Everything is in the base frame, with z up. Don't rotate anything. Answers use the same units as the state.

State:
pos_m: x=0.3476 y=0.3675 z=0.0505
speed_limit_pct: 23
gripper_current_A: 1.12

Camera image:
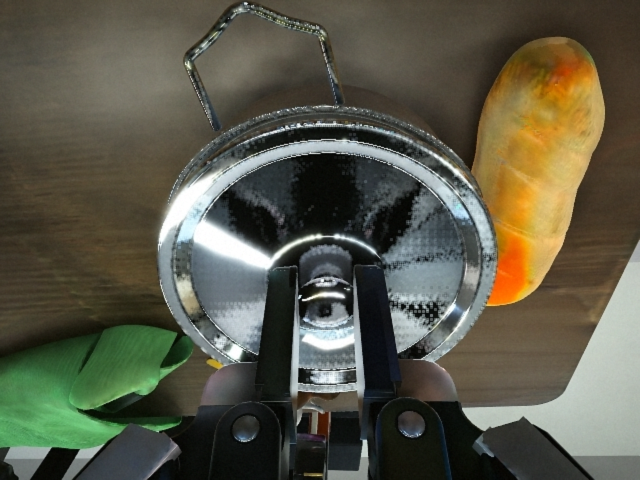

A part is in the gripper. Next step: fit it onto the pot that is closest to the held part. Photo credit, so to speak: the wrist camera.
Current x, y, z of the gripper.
x=0.3476 y=0.3675 z=0.0505
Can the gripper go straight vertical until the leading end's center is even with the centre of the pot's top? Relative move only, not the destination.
x=0.0000 y=0.0000 z=-0.0103
